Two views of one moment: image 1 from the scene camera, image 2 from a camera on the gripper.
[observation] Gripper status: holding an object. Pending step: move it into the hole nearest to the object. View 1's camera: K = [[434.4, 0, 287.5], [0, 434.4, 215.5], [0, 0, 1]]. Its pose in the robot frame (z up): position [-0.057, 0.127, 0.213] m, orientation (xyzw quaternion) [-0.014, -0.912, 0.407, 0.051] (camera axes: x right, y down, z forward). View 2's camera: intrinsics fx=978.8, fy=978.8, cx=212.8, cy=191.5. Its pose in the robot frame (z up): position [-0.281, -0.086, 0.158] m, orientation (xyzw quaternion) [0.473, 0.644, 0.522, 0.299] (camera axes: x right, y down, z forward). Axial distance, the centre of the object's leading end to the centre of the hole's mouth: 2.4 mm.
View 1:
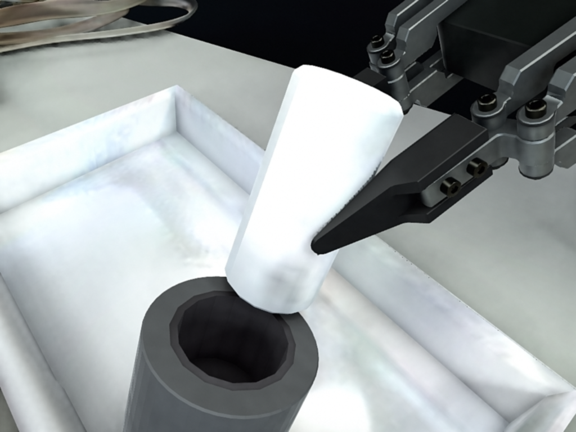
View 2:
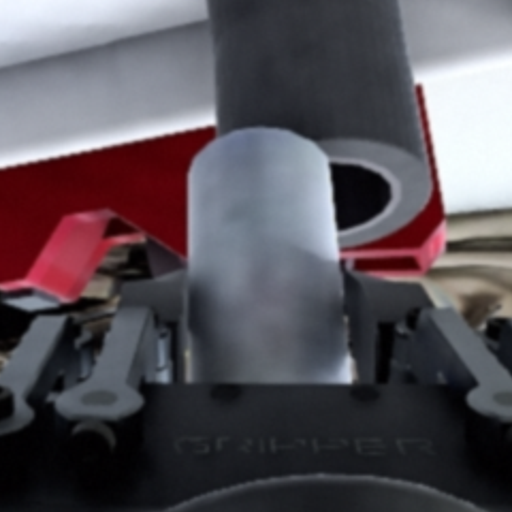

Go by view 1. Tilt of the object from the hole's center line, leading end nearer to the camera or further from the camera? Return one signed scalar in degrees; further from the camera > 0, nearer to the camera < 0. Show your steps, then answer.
If it were straight, the object would be seen about 52° from end-on
It's seen about 55° from end-on
Its rear end leans 55 - 52 = 3° further from the camera, so its leading end points nearer to the camera
=> -3
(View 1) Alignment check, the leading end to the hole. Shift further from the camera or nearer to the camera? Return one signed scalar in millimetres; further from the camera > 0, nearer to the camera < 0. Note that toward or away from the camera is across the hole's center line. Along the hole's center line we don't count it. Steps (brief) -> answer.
View 1: leading end at (269, 284), hole at (234, 334)
View 2: leading end at (258, 166), hole at (325, 200)
Let g be the gap along the axis, d the offset away from view 1's camera, and s the offset to the right in view 1
s ≈ 5.4 mm
In view 1 it looks 21.5 mm out along the axis: 0.7 g + 0.71 d - 0.02 s = 21.5
In view 2 it looks -10.3 mm out along the axis: 0.85 g - 0.37 d - 0.37 s = -10.3
Solving: g = 2.4 mm, d = 28.0 mm
=> -28.0
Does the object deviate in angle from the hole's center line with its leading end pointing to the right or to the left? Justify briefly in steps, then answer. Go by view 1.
Leading end at (269, 284)
50 mm back along its center line: (317, 167)
If it were straight, that would be at (311, 168)
The difference has a component of 5.0 px to the right
At about 3.07 px/mm, that's 5.0 / 3.07 = 1.6 mm
Its rear end leans asin(1.6 / 50) = 2° that way, so its leading end points to the left
=> Left
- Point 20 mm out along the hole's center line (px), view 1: (250, 289)
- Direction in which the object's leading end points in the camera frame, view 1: [-0.33, 0.83, 0.44]
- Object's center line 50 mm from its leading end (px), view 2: (267, 343)
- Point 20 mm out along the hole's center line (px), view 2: (332, 264)
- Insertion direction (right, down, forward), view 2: [-0.03, -0.84, 0.54]
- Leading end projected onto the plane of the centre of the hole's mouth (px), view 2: (258, 158)
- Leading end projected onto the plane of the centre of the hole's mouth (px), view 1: (267, 288)
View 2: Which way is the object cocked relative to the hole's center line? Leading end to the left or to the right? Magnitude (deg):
Right, 1 degree
